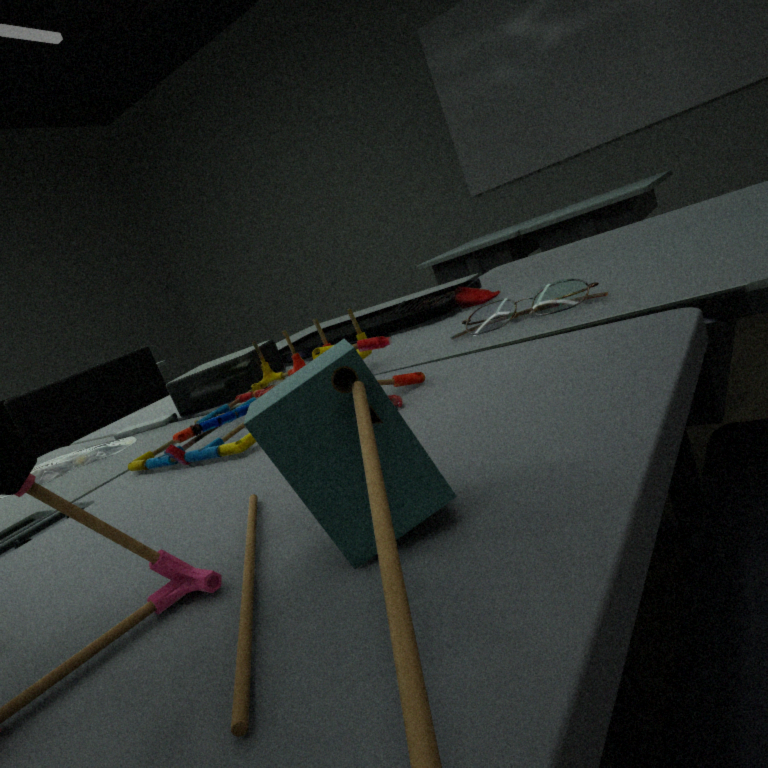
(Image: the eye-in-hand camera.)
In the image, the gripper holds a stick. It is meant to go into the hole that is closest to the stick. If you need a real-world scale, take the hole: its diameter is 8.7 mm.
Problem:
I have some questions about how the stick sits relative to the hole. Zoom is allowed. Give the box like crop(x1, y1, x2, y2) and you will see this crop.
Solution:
crop(310, 340, 410, 440)
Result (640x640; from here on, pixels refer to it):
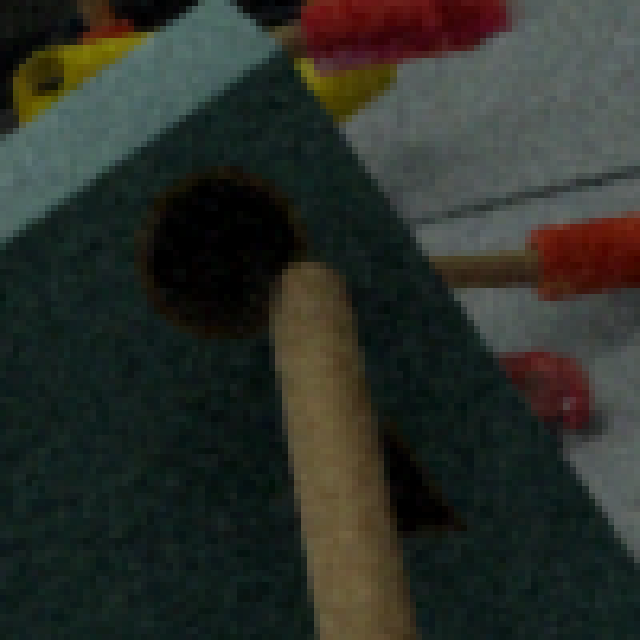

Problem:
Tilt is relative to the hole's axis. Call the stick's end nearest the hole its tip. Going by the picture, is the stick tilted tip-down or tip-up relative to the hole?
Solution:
tip-up

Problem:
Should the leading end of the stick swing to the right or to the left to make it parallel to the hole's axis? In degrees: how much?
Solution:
2 deg left

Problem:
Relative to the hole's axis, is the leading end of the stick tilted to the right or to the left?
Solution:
right

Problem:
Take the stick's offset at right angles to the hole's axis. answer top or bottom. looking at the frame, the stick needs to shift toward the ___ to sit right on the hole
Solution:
top

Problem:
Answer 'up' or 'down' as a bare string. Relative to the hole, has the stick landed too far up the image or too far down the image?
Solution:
down

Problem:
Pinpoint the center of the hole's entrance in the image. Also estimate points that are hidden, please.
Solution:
x=223, y=254

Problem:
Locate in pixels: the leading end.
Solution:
x=308, y=297

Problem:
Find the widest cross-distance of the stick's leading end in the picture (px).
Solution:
83

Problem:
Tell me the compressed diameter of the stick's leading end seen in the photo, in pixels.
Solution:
73

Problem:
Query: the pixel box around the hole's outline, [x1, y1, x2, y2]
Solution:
[148, 180, 297, 327]

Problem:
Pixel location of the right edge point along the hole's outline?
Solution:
x=298, y=252

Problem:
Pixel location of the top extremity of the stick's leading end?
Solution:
x=308, y=259

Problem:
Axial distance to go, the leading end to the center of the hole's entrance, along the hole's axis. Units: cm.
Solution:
Hard to tell when looking along the axis: probably 0.00 to 1.70 cm. A look from the side would settle it.

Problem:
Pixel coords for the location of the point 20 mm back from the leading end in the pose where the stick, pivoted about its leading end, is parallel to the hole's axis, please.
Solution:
x=353, y=358

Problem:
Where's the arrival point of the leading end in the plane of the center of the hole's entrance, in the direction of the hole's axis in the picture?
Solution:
x=306, y=295
